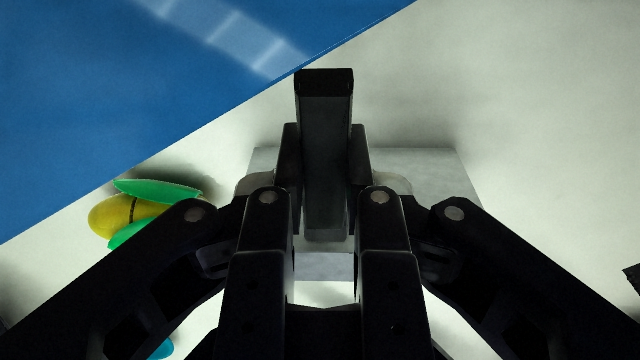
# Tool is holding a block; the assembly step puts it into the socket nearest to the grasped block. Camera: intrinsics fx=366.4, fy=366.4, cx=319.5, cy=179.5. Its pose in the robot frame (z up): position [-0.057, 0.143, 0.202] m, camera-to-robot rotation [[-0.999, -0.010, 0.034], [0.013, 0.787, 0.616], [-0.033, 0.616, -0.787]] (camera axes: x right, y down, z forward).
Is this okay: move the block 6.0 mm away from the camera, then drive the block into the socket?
No. Swing the block's back end 11° away from the camera, pivoting on its leading end. Then make that move, and slide it straight in.
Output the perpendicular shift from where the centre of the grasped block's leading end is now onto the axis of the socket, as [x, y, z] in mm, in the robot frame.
[-0.4, 0.0, -6.0]
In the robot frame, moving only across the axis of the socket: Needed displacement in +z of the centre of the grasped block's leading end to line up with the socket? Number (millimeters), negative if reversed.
-6.0
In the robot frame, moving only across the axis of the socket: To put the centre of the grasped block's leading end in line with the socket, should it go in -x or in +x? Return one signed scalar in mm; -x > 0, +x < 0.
+0.4
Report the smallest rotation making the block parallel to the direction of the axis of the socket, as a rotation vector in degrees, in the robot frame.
[11, 0, 0]
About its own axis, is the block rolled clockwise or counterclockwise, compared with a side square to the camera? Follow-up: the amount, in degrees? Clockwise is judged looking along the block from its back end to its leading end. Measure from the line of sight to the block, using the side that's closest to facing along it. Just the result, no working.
0°
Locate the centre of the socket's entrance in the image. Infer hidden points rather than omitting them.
(324, 225)
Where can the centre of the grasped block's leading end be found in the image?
(323, 213)
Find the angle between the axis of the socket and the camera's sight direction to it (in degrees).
45
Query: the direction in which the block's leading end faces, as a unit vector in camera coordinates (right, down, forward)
[0.01, 0.66, 0.75]
